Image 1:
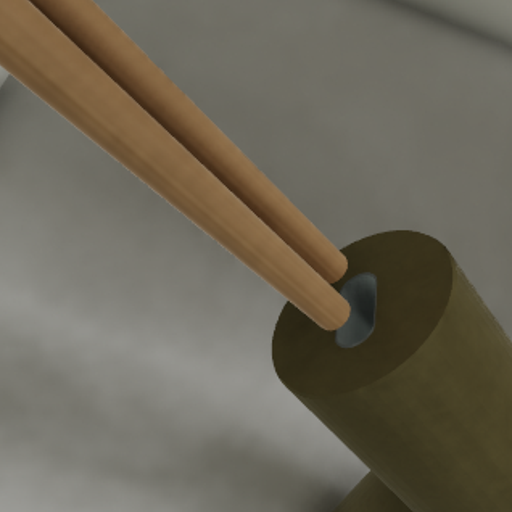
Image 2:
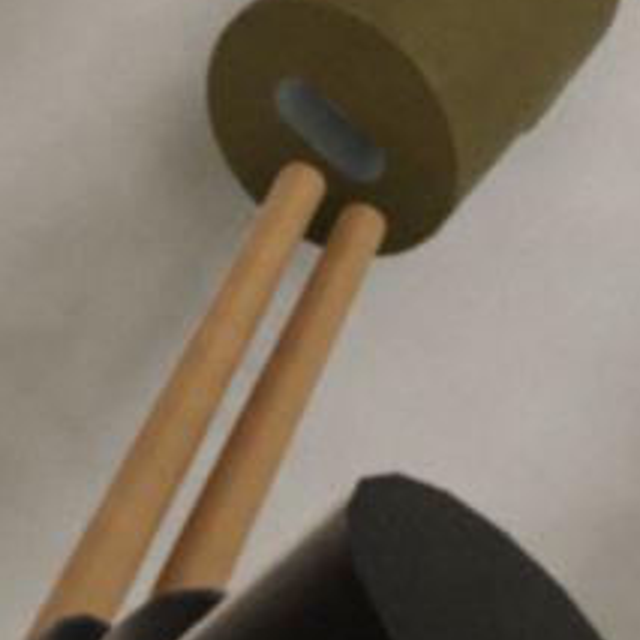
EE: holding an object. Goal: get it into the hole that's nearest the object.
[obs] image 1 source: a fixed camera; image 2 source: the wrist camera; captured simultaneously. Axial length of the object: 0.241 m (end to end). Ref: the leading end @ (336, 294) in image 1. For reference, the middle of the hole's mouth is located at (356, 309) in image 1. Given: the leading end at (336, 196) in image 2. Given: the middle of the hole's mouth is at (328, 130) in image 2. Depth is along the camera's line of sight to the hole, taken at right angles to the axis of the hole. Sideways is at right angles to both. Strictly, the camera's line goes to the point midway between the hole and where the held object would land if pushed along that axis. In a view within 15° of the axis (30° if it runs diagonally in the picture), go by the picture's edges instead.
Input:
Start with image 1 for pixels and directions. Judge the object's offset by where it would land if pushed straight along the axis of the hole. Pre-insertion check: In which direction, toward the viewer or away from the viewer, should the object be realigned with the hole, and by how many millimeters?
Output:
Away from the viewer, 6 mm
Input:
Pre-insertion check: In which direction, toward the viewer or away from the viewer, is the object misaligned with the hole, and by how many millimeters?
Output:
Toward the viewer, 6 mm
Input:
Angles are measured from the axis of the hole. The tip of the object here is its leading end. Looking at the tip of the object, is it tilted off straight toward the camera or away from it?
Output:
Away
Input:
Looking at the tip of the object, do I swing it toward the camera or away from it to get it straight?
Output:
Toward
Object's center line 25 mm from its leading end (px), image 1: (227, 194)
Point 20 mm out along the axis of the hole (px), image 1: (279, 219)
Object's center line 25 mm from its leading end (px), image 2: (250, 369)
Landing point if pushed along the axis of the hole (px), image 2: (377, 152)
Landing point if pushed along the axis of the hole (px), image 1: (369, 332)
